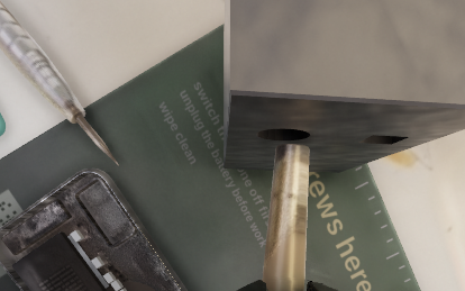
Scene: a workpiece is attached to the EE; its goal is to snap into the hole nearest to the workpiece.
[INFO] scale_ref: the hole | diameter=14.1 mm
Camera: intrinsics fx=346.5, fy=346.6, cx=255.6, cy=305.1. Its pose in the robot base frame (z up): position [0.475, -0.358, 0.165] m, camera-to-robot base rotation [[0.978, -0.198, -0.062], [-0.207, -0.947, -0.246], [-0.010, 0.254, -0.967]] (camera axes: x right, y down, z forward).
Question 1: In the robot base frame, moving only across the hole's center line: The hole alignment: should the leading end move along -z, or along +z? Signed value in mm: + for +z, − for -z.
1.4

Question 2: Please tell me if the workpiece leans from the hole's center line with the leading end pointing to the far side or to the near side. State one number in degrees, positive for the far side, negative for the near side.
0.8

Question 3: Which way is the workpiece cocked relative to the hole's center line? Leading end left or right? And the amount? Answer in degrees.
Right, 1.4 deg

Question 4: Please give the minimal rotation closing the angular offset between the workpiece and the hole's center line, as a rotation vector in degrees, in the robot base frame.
[1, 0, 2]

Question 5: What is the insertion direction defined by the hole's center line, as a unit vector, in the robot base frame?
[0.23, 0.97, 0.00]
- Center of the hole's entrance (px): [283, 135]
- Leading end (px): [292, 146]
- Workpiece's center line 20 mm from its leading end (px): [287, 223]
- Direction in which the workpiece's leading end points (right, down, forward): [0.05, -0.97, -0.24]
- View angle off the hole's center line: 78.5 deg
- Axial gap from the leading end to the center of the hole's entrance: 2.6 mm
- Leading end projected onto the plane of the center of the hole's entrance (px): [293, 136]
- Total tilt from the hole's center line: 1.7 deg
